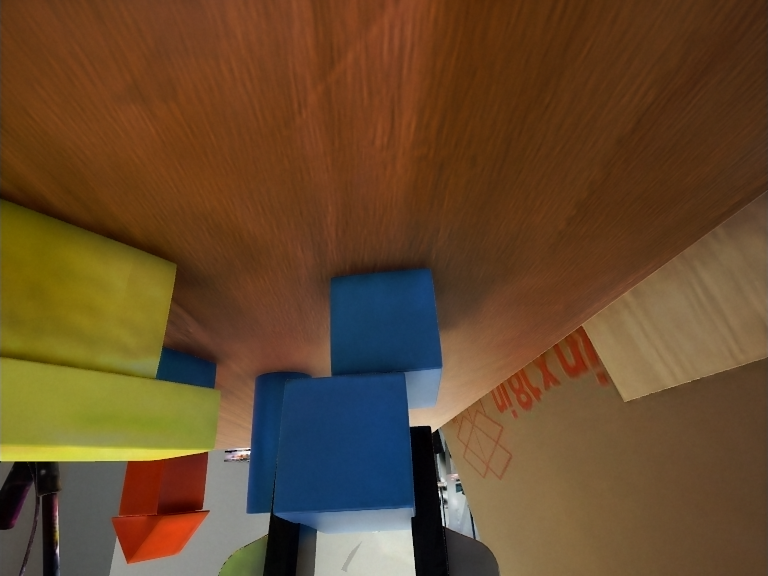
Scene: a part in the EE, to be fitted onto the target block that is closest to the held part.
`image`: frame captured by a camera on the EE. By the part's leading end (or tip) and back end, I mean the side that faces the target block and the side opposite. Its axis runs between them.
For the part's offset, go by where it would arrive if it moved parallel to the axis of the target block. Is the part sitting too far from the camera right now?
No

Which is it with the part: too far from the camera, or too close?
Too close to the camera, 3.4 mm.

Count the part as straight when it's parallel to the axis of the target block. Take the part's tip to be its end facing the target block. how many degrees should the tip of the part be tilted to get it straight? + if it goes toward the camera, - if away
+9°

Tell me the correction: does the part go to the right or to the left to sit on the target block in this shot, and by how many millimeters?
To the right, 10.8 millimeters
